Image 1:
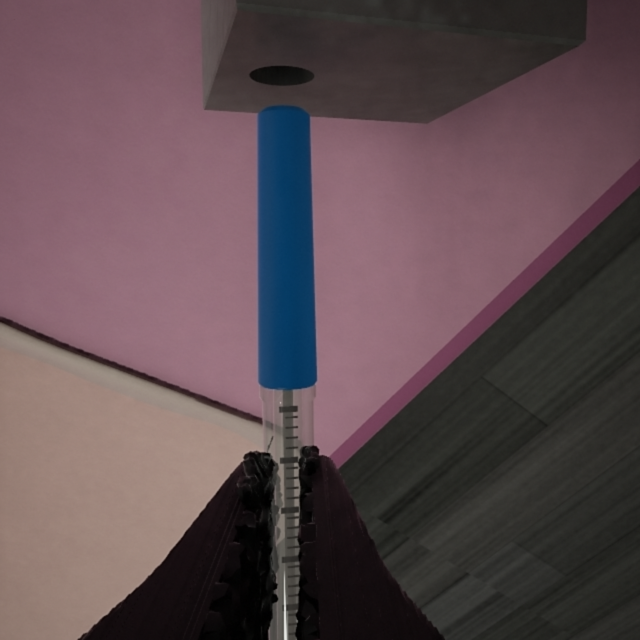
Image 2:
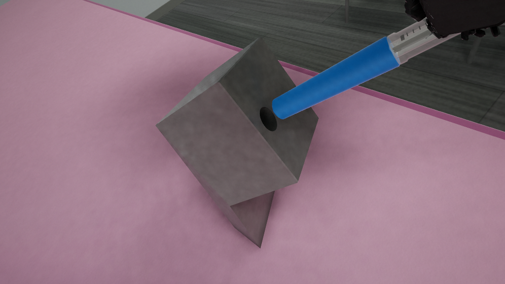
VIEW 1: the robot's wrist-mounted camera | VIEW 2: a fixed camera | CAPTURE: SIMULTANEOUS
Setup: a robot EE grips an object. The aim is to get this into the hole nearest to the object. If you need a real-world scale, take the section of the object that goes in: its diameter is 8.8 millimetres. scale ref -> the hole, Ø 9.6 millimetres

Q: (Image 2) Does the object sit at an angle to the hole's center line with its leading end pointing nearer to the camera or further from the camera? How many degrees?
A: 1 deg nearer

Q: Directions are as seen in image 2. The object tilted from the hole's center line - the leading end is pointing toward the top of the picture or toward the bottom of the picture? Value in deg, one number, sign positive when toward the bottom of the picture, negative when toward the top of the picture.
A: -1

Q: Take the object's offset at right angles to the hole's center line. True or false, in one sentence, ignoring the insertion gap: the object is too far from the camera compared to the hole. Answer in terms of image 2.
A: False, it is not too far from the camera.

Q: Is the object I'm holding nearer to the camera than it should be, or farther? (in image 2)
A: It's nearer than it should be.

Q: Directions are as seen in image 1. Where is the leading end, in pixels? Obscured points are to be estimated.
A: (283, 110)

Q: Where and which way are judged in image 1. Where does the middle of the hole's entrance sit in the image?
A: (281, 76)

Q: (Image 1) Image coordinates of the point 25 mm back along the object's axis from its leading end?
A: (286, 280)

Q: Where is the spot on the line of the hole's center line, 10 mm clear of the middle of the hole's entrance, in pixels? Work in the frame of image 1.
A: (282, 144)

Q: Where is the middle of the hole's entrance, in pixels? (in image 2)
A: (268, 119)

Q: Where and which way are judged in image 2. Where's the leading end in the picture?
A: (277, 110)

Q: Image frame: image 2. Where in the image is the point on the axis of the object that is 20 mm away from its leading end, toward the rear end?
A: (327, 84)

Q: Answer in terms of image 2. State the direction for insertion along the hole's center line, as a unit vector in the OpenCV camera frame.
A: [-0.73, 0.35, 0.59]

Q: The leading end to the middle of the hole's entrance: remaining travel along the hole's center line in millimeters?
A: 5.3 mm

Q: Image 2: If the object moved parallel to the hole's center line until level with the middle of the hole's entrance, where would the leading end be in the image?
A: (266, 116)

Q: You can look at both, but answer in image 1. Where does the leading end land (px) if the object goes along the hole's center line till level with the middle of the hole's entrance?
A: (283, 73)

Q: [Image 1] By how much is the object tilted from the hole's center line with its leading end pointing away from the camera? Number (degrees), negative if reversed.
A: -1
